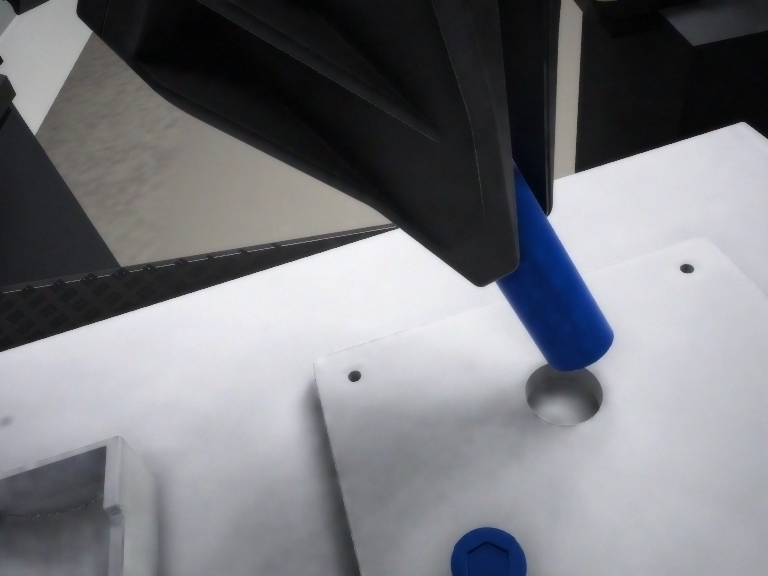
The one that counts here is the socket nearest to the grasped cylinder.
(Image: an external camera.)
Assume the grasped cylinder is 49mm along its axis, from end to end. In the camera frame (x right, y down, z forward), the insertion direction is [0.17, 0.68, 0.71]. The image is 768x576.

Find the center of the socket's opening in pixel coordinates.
(563, 392)
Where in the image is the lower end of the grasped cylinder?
(580, 347)
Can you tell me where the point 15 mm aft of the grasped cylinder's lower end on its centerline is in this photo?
(549, 297)
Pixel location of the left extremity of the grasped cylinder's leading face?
(547, 357)
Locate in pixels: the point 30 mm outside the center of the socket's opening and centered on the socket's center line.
(567, 305)
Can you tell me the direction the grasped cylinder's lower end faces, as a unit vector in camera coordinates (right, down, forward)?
[0.55, 0.75, 0.36]
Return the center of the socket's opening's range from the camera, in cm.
15.4 cm
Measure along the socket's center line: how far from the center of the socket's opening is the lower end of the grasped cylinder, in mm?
9 mm
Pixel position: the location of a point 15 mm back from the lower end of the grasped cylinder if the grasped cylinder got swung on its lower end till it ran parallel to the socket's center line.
(583, 302)
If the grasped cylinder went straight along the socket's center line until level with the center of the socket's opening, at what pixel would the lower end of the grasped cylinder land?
(578, 371)
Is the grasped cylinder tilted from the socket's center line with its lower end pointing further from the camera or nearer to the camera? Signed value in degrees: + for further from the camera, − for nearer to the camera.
-12
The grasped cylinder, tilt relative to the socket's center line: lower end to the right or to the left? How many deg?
28° right
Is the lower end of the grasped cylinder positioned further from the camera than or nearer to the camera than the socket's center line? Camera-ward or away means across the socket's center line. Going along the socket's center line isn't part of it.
Further
